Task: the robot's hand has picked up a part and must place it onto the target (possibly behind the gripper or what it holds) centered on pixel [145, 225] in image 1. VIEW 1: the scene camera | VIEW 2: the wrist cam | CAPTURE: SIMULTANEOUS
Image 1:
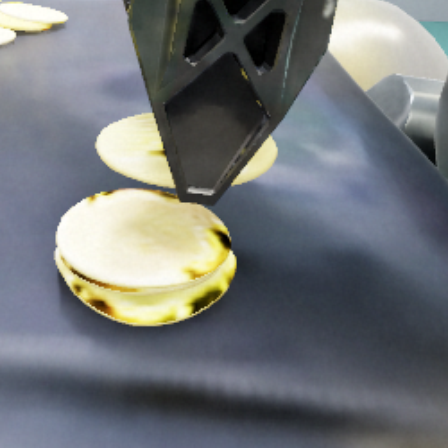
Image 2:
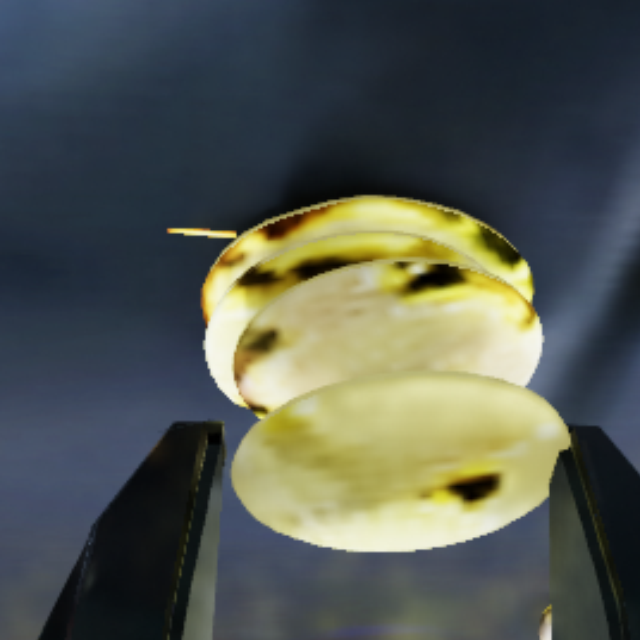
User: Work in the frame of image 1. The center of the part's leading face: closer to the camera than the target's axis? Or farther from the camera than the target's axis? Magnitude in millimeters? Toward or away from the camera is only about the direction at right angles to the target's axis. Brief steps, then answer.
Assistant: Image 1: leading end at (185, 154), target at (145, 225)
Image 2: leading end at (401, 451), target at (388, 370)
Let g be the gap along the axis, d the offset away from image 1's camera, and s the offset to the right in image 1
s ≈ 7.2 mm
In image 1 it looks 13.1 mm out along the axis: 0.86 g + 0.51 d - 0.02 s = 13.1
In image 2 it looks 0.3 mm across the axis (right is positive): -0.98 d + 0.19 s = 0.3
Solving: g = 14.8 mm, d = 1.1 mm
Answer: 1.1 mm farther

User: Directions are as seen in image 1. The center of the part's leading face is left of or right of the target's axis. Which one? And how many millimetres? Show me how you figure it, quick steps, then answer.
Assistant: Leading end at (185, 154), target at (145, 225)
Gap along the axis ≈ 14.7 mm
Pushed straight on, it lands at (182, 224)
Its miss has a component of 37.8 px right
Scale that way ≈ 5.23 px/mm
Offset = 37.8 / 5.23 = 7.2 mm
Answer: 7.2 mm right

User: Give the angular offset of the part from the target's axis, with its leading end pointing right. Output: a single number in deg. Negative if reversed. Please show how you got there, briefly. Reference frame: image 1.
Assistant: Leading end at (185, 154)
10 mm back along its center line: (187, 102)
If it were straight, that would be at (188, 102)
The difference has a component of 0.7 px left
At about 5.58 px/mm, that's 0.7 / 5.58 = 0.1 mm
Its back end leans asin(0.1 / 10) = 1° that way, so its leading end points right
Answer: +1
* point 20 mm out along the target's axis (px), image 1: (147, 128)
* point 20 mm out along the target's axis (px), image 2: (407, 533)
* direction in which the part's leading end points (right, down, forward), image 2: [-0.13, -0.85, 0.51]
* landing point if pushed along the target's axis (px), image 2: (387, 330)

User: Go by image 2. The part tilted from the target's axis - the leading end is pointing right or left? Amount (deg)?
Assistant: 1 degree right
